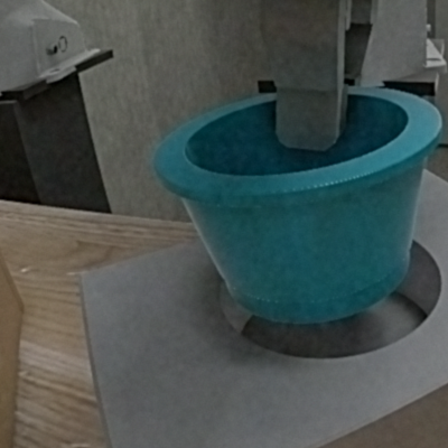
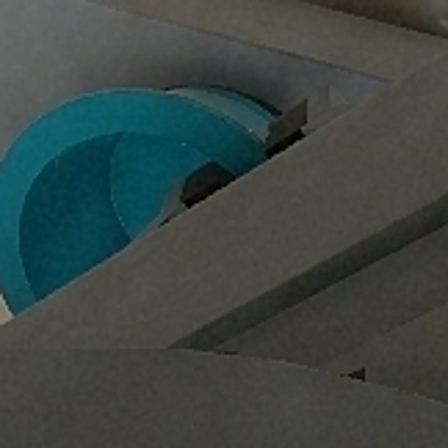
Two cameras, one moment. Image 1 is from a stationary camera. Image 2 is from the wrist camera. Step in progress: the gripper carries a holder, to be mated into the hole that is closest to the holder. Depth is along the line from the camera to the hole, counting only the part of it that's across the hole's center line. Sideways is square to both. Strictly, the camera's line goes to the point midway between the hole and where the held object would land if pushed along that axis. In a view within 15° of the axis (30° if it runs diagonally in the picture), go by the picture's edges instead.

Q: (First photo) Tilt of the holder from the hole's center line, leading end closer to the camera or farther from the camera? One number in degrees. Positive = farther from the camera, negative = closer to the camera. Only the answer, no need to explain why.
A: -1
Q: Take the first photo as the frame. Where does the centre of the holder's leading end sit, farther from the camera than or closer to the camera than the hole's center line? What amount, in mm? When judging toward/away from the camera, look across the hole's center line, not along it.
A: farther, 4 mm
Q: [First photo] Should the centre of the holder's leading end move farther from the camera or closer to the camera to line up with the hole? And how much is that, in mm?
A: closer, 4 mm
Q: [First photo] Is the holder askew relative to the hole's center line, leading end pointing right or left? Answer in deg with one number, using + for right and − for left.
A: 3
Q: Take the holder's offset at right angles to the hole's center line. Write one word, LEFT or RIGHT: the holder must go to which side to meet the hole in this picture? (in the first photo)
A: RIGHT
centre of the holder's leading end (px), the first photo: (316, 262)
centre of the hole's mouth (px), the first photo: (329, 278)
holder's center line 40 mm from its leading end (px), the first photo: (296, 135)
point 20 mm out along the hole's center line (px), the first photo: (324, 220)
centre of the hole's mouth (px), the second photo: (209, 203)
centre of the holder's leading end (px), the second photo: (205, 190)
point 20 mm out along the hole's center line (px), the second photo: (187, 240)
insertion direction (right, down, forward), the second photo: [0.31, -0.38, 0.87]
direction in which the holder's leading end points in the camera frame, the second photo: [0.34, -0.33, 0.88]
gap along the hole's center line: 3 mm
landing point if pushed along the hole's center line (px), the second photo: (208, 184)
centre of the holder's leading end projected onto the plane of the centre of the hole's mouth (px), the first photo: (317, 271)
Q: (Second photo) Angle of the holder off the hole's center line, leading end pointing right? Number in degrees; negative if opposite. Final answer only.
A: 3
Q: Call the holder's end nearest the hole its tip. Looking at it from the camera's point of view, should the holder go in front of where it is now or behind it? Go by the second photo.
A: behind
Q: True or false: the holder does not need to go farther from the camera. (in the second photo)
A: False
